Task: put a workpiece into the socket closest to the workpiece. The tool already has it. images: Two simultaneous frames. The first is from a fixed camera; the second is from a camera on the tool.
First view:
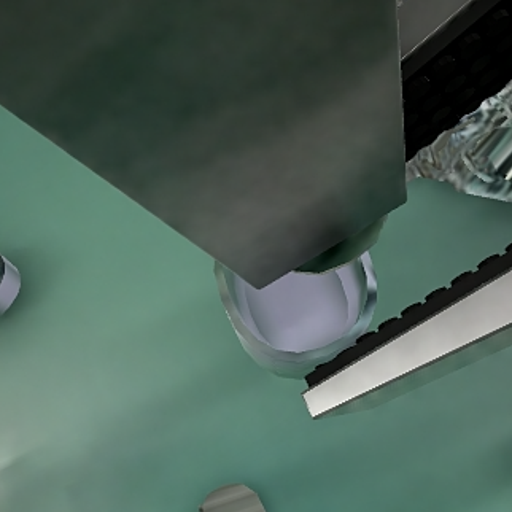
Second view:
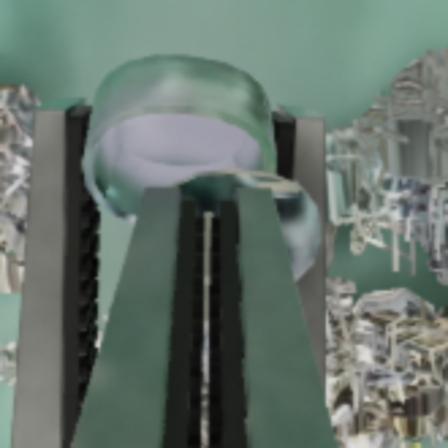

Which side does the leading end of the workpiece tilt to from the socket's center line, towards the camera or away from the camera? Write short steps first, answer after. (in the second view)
If it were straight, the workpiece would be seen about 46° from end-on
It's seen about 33° from end-on
Its tail end leans 46 - 33 = 13° towards the camera, so its leading end points away from the camera
So: Away
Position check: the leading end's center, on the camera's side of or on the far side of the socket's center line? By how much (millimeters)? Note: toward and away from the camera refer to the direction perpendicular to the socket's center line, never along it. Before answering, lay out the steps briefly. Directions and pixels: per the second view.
The second view: leading end at [234, 232], socket at [178, 172]
The first view: leading end at [311, 195], socket at [294, 273]
Let g be the gap along the axis, d the offset away from the second view's camera, and s the offset to the right in the second view
s ≈ 7.6 mm
In the second view it looks 8.2 mm out along the axis: 0.67 g + 0.74 d - 0.04 s = 8.2
In the first view it looks 3.2 mm across the axis (right is positive): 0.91 d - 0.41 s = 3.2
Solving: g = 5.0 mm, d = 6.9 mm
So: 6.9 mm to the far side
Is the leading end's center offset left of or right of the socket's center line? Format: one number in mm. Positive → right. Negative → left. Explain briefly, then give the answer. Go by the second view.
Leading end at [234, 232], socket at [178, 172]
Gap along the axis ≈ 5.0 mm
Pushed straight in, it lands at [233, 206]
Its miss has a component of 53.6 px right
Scale that way ≈ 7.03 px/mm
Offset = 53.6 / 7.03 = 7.6 mm
So: 7.6
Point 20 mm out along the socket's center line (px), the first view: [289, 206]
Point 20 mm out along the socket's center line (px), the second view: [175, 283]
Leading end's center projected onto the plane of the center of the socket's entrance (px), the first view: [311, 212]
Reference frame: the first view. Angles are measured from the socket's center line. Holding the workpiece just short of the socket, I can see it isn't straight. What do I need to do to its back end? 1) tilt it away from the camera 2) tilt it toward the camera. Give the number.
1
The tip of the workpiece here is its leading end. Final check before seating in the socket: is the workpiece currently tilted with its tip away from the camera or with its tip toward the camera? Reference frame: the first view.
It is tilted with its tip 7° away from the camera.
